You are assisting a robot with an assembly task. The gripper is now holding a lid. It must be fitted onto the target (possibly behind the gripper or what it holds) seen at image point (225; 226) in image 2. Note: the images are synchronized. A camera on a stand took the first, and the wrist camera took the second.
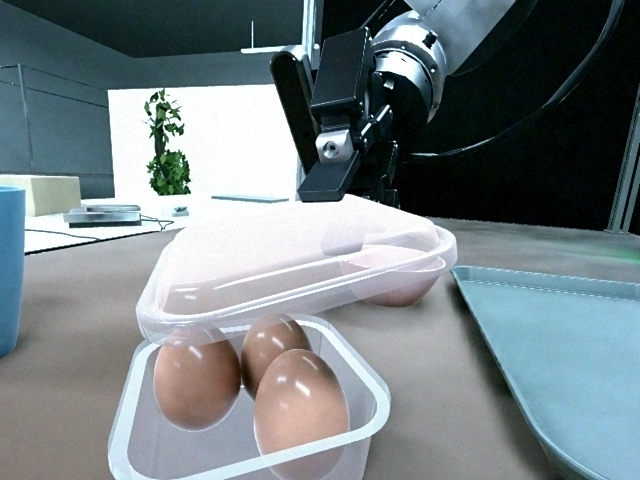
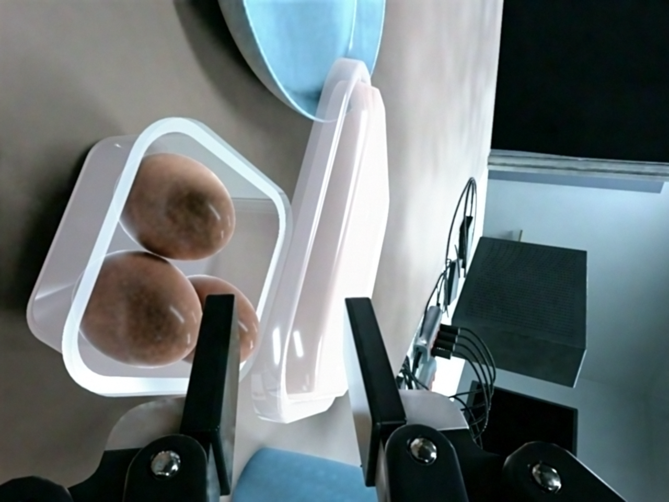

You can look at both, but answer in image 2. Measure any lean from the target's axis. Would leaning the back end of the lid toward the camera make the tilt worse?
No
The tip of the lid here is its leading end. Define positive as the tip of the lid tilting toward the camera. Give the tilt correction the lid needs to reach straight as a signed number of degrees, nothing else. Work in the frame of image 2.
-13
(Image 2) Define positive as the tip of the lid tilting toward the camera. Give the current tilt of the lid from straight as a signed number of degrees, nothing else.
13
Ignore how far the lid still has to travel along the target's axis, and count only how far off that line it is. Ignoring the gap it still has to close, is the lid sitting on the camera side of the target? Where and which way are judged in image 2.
No
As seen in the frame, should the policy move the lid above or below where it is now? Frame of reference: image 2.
Above
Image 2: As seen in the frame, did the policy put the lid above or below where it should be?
Below
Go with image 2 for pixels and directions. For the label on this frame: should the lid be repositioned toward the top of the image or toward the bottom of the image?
Top
